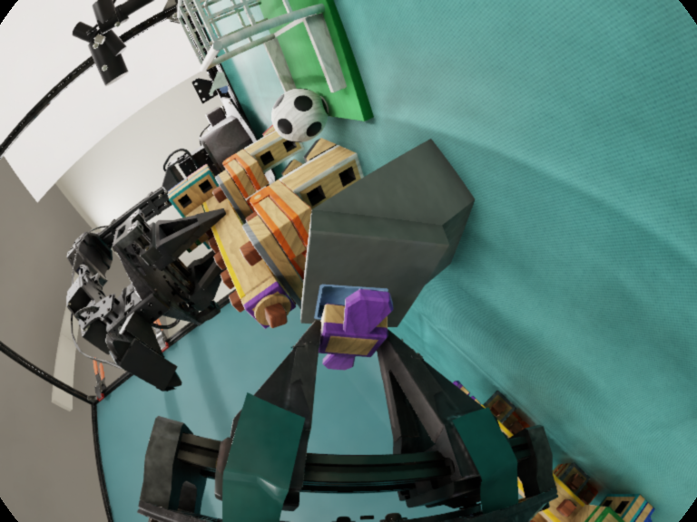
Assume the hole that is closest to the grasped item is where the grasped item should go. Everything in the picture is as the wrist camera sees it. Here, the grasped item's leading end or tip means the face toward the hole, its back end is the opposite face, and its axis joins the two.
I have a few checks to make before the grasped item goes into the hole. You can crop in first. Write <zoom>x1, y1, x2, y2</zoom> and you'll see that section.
<zoom>280, 240, 430, 390</zoom>
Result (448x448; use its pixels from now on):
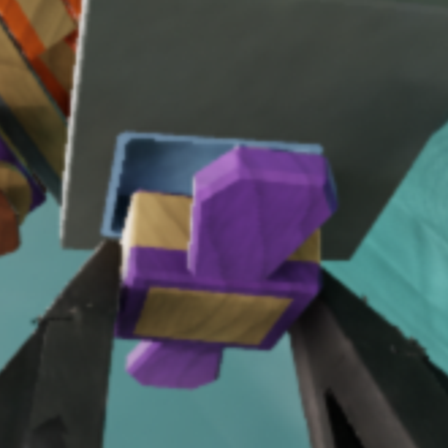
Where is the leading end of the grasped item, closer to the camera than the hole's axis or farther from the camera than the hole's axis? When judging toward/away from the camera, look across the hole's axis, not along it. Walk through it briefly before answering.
Leading end at (210, 237), hole at (205, 194)
Gap along the axis ≈ 13.1 mm
Pushed straight in, it lands at (206, 176)
Its miss has a component of 17.8 px closer to the camera
Scale that way ≈ 2.79 px/mm
Offset = 17.8 / 2.79 = 6.4 mm
=> closer
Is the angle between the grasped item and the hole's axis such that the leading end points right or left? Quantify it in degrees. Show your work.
Leading end at (210, 237)
10 mm back along its center line: (209, 287)
If it were straight, that would be at (213, 286)
The difference has a component of 3.7 px left
At about 5.73 px/mm, that's 3.7 / 5.73 = 0.6 mm
Its back end leans asin(0.6 / 10) = 3° that way, so its leading end points right
=> right, 3°
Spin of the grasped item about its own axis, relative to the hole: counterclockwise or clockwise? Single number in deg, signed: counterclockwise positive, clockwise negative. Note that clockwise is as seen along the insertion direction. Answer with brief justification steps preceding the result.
Across its leading end, its midline runs from (123, 227) to (294, 244)
Matched to the hole, that would run from (123, 228) to (294, 244)
So it's rolled about 1° clockwise
=> -1
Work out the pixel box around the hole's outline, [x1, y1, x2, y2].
[109, 137, 313, 240]
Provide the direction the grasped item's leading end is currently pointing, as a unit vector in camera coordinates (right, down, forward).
[0.02, -0.79, 0.61]
